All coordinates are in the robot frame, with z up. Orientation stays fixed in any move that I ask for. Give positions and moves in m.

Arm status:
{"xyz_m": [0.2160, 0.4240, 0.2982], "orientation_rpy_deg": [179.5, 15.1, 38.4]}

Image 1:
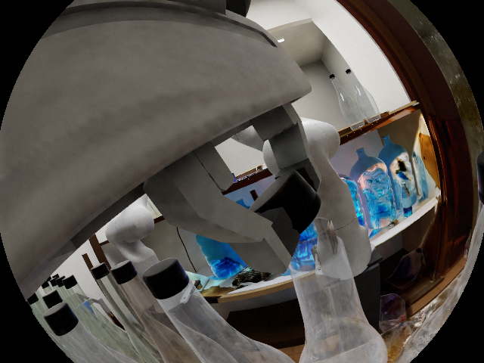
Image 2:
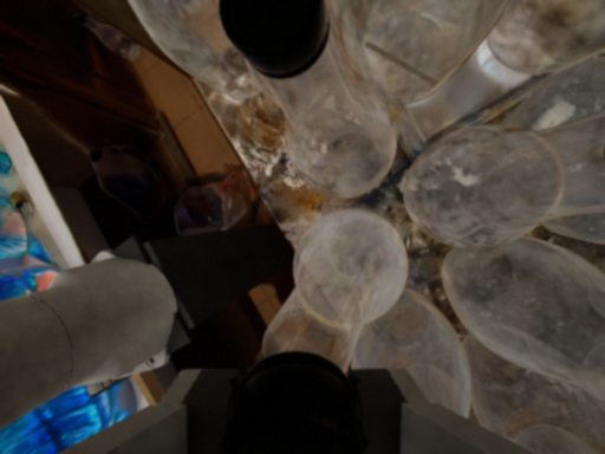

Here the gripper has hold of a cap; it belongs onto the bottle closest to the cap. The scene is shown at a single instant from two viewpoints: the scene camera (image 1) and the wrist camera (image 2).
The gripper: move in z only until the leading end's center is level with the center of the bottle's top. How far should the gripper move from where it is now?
[0.0000, 0.0000, -0.0071]
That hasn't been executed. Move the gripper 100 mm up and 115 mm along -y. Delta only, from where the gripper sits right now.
[0.0000, -0.1150, 0.1000]
